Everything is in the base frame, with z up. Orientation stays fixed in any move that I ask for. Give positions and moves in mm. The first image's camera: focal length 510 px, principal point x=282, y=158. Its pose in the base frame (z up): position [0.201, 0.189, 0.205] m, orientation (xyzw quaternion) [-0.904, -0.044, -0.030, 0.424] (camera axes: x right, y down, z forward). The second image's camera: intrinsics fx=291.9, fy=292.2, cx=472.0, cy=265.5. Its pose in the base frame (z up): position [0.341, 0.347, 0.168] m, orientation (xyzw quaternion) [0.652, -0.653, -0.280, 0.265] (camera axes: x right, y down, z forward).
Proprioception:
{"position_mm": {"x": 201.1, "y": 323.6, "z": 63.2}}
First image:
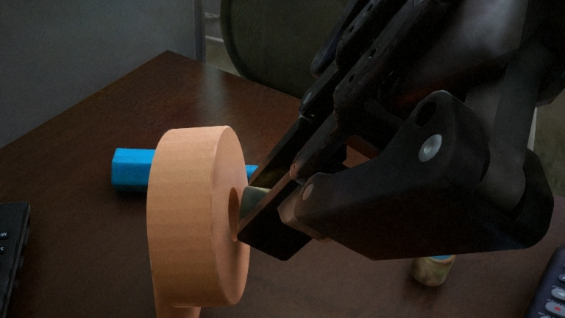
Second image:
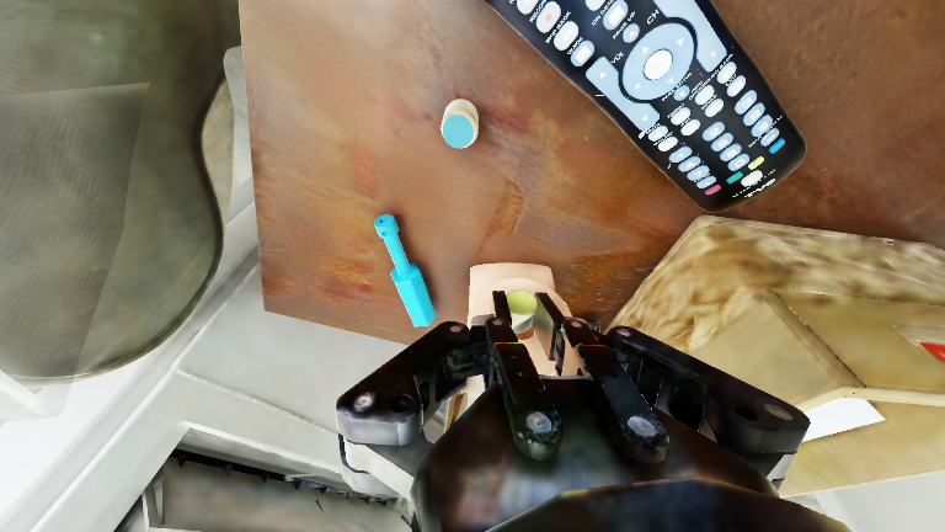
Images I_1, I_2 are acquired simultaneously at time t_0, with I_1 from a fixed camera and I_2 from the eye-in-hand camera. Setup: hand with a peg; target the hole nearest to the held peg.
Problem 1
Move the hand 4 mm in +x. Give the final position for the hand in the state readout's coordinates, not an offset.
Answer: {"x": 205.1, "y": 323.6, "z": 63.2}
